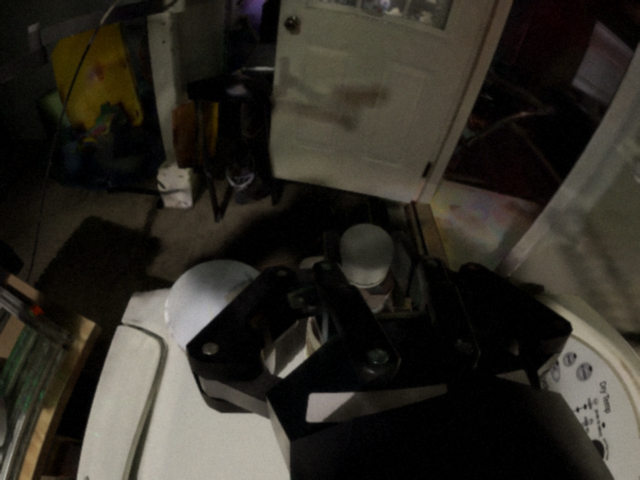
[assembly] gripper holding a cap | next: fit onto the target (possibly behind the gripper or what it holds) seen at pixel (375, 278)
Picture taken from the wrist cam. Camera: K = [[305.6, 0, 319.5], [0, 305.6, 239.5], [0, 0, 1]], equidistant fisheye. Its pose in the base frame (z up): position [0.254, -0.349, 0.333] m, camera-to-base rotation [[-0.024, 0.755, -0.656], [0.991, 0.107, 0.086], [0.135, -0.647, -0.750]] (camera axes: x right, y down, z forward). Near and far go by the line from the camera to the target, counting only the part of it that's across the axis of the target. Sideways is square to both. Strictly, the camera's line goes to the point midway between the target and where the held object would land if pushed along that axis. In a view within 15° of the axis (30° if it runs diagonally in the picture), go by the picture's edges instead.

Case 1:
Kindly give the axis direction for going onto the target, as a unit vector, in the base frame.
[0.00, 0.00, -1.00]
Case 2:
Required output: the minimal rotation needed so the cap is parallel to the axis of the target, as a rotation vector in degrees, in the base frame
[-5, -8, 0]
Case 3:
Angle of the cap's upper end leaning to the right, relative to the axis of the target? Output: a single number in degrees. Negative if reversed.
-2
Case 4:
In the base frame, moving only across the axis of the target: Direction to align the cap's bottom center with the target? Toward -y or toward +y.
+y
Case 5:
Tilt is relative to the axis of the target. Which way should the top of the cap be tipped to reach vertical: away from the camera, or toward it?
away
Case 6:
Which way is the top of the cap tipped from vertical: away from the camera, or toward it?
toward
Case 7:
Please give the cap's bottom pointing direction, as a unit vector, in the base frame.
[-0.14, 0.09, -0.99]
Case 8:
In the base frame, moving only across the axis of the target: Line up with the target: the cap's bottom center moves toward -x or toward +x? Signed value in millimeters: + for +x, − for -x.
2.3
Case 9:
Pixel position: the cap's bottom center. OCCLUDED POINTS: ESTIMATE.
[362, 263]
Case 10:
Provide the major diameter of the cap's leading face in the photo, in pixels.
52
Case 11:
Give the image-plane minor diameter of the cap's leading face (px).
46
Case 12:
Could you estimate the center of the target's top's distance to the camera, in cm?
18.8 cm
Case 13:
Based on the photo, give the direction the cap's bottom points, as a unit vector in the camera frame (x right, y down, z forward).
[-0.04, 0.54, 0.84]
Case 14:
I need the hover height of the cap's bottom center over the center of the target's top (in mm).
9.9
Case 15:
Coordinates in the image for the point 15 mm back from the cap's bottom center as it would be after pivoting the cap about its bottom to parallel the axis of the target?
[369, 247]
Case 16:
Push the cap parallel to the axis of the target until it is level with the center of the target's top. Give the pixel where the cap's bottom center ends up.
[358, 273]
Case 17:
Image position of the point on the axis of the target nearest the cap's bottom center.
[380, 268]
